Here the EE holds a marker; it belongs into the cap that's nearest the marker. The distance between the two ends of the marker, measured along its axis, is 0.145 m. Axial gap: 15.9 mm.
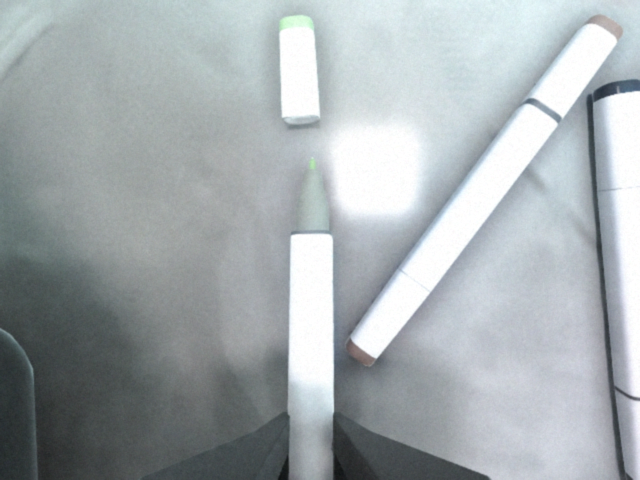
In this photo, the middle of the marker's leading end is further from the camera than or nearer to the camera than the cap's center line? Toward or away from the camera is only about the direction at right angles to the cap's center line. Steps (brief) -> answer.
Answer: Leading end at [312, 156], cap at [301, 120]
Gap along the axis ≈ 15.9 mm
Pushed straight in, it lands at [310, 113]
Its miss has a component of 6.7 px nearer to the camera
Scale that way ≈ 0.65 px/mm
Offset = 6.7 / 0.65 = 10.3 mm
Answer: nearer

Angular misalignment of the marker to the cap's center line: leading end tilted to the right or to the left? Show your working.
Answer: Leading end at [312, 156]
50 mm back along its center line: [311, 293]
If it were straight, that would be at [319, 291]
The difference has a component of 7.5 px to the left
At about 2.79 px/mm, that's 7.5 / 2.79 = 2.7 mm
Its tail end leans asin(2.7 / 50) = 3° that way, so its leading end points to the right
Answer: right

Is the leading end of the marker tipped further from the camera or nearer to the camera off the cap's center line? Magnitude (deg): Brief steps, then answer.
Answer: If it were straight, the marker would be seen about 82° from end-on
It's seen about 66° from end-on
Its tail end leans 82 - 66 = 16° nearer to the camera, so its leading end points further from the camera
Answer: 16 degrees further

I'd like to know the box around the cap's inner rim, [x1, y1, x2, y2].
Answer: [285, 116, 317, 124]

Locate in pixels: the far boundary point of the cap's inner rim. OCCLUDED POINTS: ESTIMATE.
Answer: [301, 124]

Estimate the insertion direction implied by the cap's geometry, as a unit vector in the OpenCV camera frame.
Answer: [-0.05, -1.00, -0.05]

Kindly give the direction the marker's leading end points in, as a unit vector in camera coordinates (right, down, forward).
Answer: [0.00, -0.98, 0.22]

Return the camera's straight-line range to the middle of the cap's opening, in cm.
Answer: 16.8 cm
